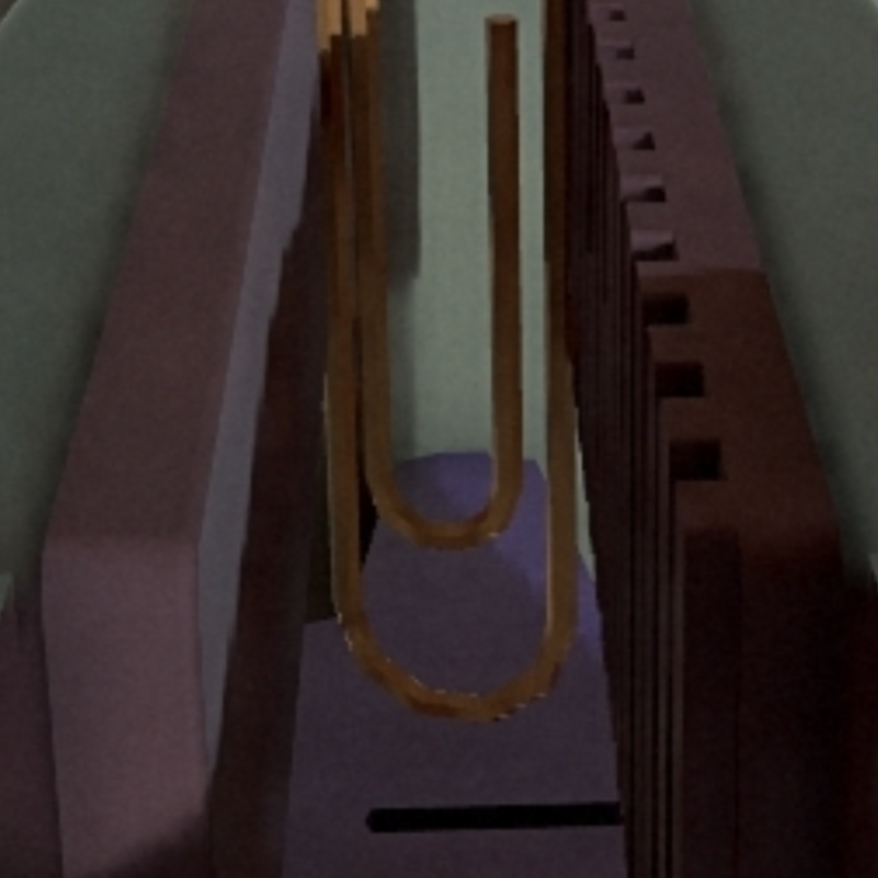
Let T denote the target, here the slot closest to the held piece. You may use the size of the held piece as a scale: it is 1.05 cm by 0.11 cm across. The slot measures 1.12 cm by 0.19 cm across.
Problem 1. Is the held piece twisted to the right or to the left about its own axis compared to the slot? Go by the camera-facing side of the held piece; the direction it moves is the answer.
left
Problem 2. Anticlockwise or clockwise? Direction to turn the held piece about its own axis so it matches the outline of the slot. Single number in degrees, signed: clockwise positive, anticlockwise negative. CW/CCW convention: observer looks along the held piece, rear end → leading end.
-16.3
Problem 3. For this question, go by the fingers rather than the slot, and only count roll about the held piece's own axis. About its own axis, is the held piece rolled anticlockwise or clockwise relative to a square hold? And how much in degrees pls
clockwise, 14.8 degrees
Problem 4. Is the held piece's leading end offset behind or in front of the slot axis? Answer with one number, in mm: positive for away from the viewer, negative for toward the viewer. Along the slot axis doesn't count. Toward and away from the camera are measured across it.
0.3
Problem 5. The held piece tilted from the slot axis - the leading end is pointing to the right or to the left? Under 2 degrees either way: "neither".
neither
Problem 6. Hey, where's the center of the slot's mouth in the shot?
x=495, y=817
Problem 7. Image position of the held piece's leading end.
x=456, y=718
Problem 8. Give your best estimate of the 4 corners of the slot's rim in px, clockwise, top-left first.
x=363, y=809, x=625, y=801, x=629, y=825, x=363, y=833
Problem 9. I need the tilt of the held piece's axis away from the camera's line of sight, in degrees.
60.2 degrees
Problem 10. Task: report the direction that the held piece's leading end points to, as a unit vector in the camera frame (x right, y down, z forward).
[0.02, 0.93, 0.36]
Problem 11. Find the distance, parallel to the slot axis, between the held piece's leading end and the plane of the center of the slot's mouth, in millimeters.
4.7 mm
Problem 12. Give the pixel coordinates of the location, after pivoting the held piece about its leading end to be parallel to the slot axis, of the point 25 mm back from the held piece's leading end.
x=447, y=157
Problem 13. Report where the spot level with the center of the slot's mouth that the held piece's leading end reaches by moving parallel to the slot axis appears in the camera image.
x=457, y=813
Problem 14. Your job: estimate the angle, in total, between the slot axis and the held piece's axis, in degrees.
0.9 degrees
